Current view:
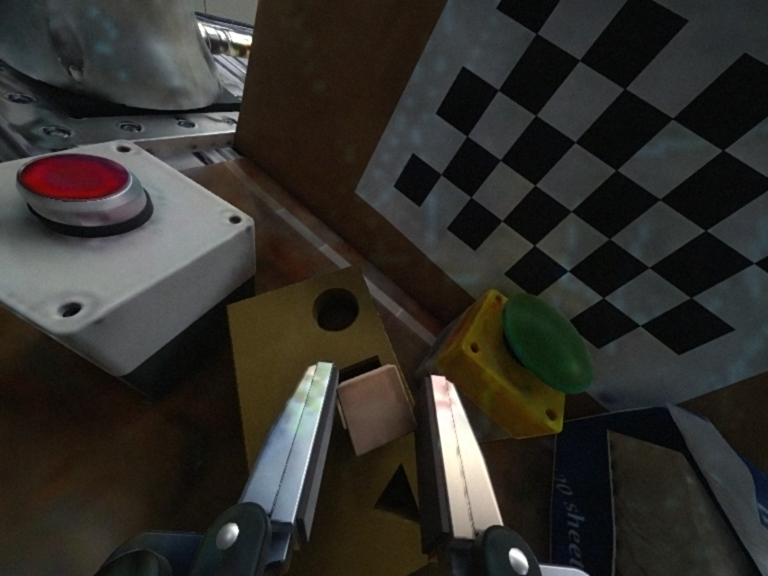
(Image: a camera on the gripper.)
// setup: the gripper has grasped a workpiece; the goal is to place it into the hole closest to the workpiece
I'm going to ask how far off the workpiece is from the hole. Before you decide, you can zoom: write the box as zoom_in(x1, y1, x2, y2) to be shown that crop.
zoom_in(290, 320, 490, 520)
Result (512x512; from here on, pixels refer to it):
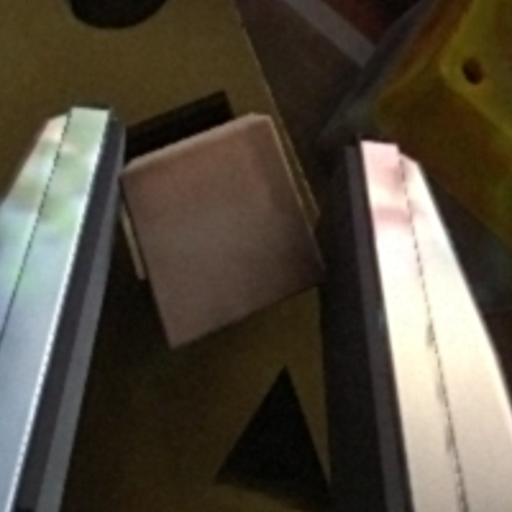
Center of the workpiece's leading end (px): [214, 202]
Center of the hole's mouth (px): [184, 179]
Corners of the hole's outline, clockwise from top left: [98, 138], [224, 88], [274, 222], [139, 281]
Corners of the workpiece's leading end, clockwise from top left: [129, 160], [253, 112], [300, 244], [171, 301]
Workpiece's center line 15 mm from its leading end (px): [219, 221]
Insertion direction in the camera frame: [-0.03, 0.43, 0.90]
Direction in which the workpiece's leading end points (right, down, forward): [-0.09, 0.28, 0.96]
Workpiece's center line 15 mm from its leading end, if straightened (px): [212, 199]

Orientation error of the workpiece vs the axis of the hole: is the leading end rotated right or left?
Left

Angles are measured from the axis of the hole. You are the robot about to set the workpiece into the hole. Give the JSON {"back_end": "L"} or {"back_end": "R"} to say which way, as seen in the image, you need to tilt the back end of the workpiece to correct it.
{"back_end": "L"}

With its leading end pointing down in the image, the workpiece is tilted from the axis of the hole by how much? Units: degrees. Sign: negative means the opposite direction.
-9

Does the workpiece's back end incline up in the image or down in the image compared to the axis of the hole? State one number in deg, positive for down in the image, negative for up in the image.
9

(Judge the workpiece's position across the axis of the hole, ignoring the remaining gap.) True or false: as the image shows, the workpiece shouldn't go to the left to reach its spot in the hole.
False

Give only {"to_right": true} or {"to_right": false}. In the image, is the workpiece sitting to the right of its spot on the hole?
{"to_right": true}

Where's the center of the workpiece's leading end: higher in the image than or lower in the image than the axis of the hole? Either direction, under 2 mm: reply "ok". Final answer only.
Lower

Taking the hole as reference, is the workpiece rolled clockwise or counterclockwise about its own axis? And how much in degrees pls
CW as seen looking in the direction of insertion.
Clockwise, 1°

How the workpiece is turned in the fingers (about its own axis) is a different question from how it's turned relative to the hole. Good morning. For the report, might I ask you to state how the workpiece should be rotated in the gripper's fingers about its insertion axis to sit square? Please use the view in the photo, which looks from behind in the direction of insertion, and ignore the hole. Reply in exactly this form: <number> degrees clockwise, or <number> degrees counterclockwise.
26 degrees clockwise
